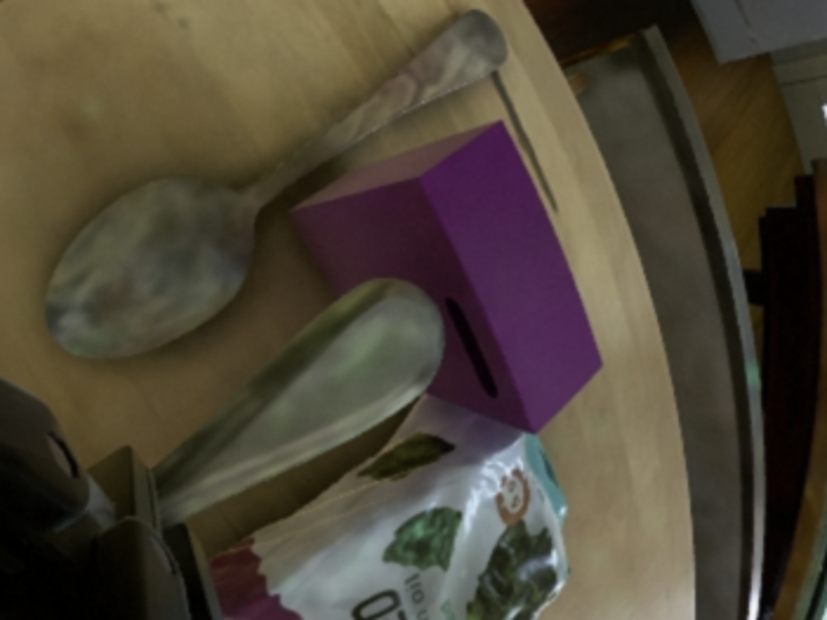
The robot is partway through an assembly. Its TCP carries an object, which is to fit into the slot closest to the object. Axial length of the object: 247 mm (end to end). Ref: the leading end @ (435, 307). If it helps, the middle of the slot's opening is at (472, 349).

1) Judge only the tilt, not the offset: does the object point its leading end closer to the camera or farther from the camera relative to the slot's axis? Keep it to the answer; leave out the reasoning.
Closer
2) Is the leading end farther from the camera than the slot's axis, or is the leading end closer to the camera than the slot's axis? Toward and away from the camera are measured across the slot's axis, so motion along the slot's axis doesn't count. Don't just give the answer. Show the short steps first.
Leading end at (435, 307), slot at (472, 349)
Gap along the axis ≈ 6.4 mm
Pushed straight in, it lands at (457, 290)
Its miss has a component of 23.6 px closer to the camera
Scale that way ≈ 2.14 px/mm
Offset = 23.6 / 2.14 = 11.0 mm
Answer: Closer
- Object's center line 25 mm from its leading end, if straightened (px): (340, 380)
